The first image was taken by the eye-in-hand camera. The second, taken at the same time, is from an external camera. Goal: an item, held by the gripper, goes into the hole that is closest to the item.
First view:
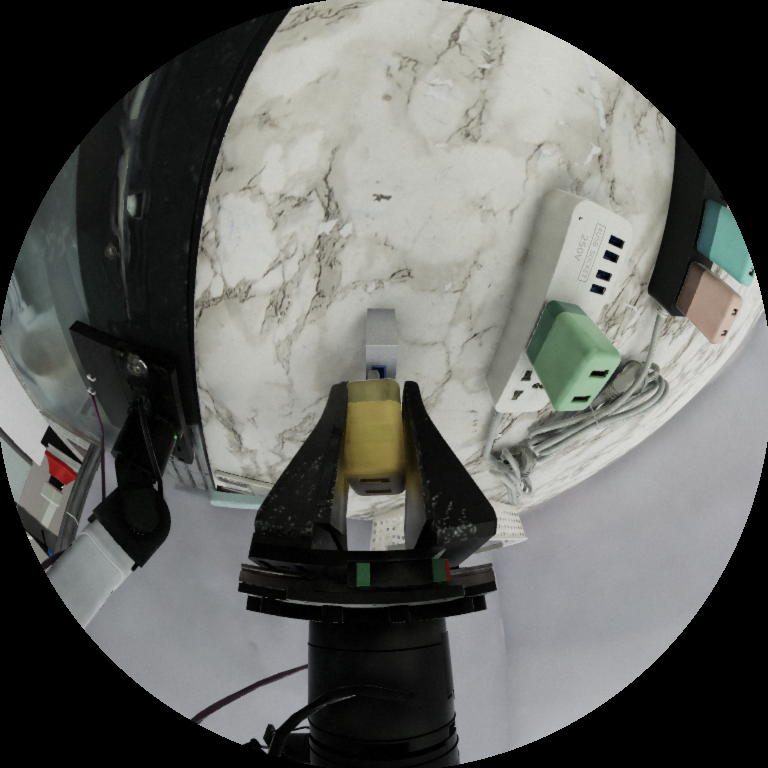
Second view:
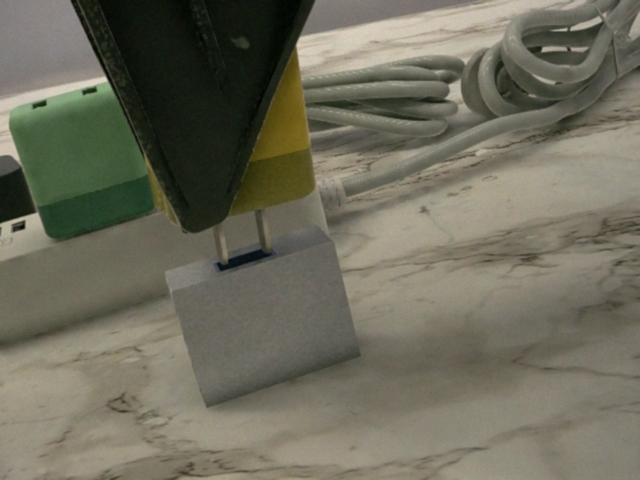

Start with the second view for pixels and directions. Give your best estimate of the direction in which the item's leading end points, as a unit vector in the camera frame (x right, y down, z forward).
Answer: [0.13, 0.94, 0.33]

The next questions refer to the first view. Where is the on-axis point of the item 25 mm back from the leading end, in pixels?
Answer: [375, 416]

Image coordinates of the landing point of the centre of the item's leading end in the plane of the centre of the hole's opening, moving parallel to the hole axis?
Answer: [374, 376]

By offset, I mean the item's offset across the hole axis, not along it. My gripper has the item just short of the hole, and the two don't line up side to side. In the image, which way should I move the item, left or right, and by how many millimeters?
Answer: Right, 2.1 mm

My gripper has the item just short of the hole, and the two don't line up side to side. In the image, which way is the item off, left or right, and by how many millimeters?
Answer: Left, 2.1 mm

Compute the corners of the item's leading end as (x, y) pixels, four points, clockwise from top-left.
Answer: [368, 370], [378, 369], [380, 385], [371, 385]

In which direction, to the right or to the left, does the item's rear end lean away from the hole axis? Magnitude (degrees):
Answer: 0°

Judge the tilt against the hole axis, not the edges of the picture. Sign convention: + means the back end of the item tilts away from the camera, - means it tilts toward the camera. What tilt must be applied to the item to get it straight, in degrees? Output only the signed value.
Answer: -5

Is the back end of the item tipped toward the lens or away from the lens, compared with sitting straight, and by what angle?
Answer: Away from the lens, 5°

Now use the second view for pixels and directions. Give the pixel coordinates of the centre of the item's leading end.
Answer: [245, 257]

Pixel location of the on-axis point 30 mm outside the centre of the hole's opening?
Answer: [217, 159]

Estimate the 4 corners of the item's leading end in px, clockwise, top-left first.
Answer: [218, 261], [266, 248], [272, 253], [224, 266]

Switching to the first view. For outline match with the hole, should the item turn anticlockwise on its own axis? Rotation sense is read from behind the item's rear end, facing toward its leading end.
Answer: no

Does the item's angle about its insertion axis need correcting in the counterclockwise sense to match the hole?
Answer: No.

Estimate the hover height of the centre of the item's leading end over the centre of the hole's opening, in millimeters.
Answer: 1.1

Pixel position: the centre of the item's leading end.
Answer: [374, 378]

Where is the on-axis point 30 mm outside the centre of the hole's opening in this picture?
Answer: [379, 419]

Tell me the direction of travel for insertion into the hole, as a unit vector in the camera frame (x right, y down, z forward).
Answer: [-0.02, -0.73, 0.68]

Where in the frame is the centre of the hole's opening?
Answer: [378, 376]

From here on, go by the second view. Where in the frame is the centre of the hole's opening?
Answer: [244, 259]

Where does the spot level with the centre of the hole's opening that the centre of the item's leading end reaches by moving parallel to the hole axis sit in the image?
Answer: [246, 261]

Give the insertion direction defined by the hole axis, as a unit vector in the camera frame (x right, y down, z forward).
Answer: [0.22, 0.91, 0.35]

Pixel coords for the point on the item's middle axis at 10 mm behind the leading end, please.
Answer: [239, 224]
